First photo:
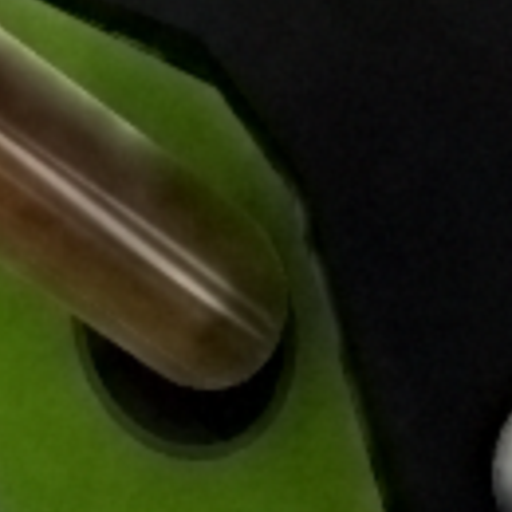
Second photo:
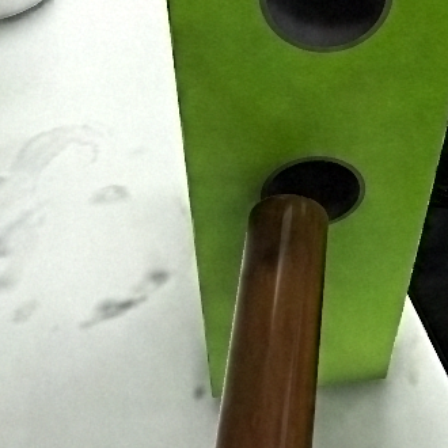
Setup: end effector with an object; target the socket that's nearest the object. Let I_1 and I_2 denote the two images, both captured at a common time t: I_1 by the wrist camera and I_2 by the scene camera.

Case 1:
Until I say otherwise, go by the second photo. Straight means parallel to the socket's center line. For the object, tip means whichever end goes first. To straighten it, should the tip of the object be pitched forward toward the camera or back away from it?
The tip should be pitched back away from the camera.
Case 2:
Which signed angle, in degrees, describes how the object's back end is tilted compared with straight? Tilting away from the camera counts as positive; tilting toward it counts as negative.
+9°
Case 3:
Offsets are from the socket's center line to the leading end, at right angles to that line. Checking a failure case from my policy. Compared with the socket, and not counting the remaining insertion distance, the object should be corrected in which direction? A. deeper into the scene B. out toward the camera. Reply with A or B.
A
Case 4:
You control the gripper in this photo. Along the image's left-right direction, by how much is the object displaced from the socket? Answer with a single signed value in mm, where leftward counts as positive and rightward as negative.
+5.0 mm
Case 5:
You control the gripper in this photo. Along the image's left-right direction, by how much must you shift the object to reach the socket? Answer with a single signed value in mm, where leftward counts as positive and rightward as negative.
-5.0 mm
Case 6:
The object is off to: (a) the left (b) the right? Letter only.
a
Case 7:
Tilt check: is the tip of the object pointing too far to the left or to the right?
right
